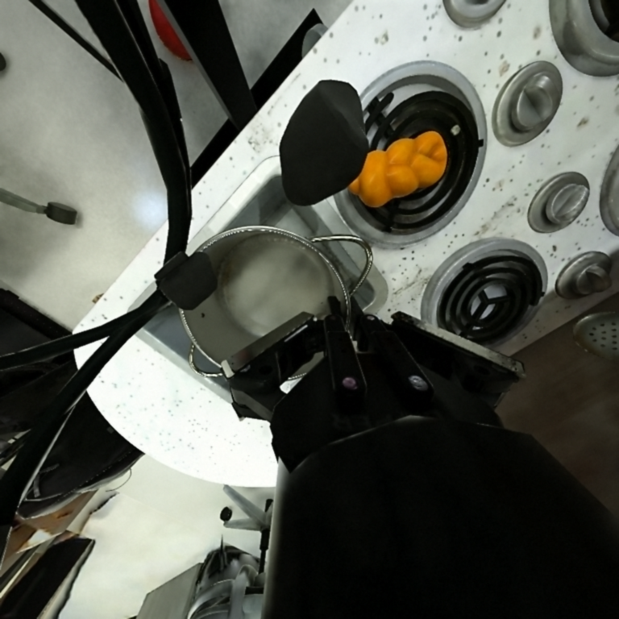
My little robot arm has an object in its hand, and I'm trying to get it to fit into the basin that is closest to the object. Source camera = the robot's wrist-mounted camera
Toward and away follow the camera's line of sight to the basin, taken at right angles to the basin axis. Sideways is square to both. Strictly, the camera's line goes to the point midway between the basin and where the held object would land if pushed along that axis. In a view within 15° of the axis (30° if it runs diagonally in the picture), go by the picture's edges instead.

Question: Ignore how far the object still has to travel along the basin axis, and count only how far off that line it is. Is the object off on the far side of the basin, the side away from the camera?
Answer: No
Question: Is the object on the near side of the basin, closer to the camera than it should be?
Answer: Yes
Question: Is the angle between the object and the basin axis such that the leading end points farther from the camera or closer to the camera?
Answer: closer
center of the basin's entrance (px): (257, 309)
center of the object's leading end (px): (277, 291)
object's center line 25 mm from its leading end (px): (273, 300)
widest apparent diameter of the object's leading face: 101 px
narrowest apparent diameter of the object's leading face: 93 px
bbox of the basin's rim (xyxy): [134, 166, 381, 403]
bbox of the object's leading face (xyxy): [226, 239, 326, 333]
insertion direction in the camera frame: [-0.04, -0.35, 0.94]
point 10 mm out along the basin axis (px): (255, 313)
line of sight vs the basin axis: 24 deg
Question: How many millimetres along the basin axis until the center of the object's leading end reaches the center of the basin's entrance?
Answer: Unclear at this size: roughly 3 to 26 mm. A closer look would help.
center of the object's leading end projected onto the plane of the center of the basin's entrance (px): (277, 289)
